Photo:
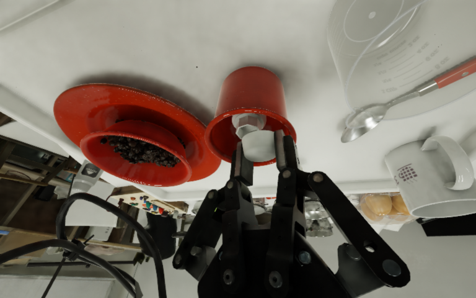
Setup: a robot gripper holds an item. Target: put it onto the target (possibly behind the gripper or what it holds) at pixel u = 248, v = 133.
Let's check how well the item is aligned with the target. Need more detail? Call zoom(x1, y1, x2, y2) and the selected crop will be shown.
zoom(190, 70, 290, 170)
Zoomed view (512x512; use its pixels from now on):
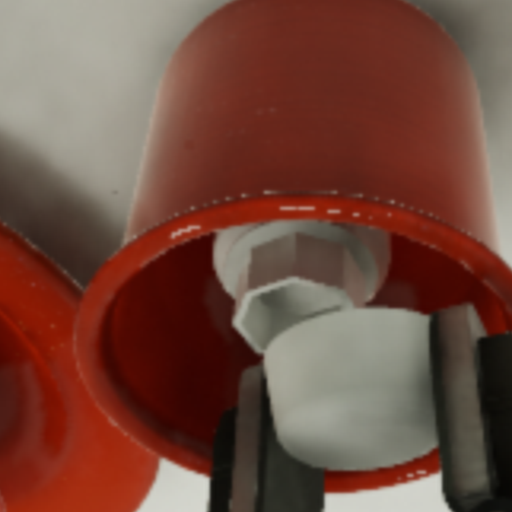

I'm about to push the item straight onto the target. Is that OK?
No. Swing the item's rear end 6.6° left and 12.1° to the near side, pivoting on its leading end. Move the item 10.7 mm left and 16.2 mm to the far side. Then slide it straight on.
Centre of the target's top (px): (299, 322)
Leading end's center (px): (356, 354)
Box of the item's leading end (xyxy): [263, 307, 450, 393]
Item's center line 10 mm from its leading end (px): (362, 407)
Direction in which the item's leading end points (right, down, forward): [-0.06, -0.91, 0.40]
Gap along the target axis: 20.9 mm
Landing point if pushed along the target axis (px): (356, 266)
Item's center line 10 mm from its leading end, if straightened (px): (356, 401)
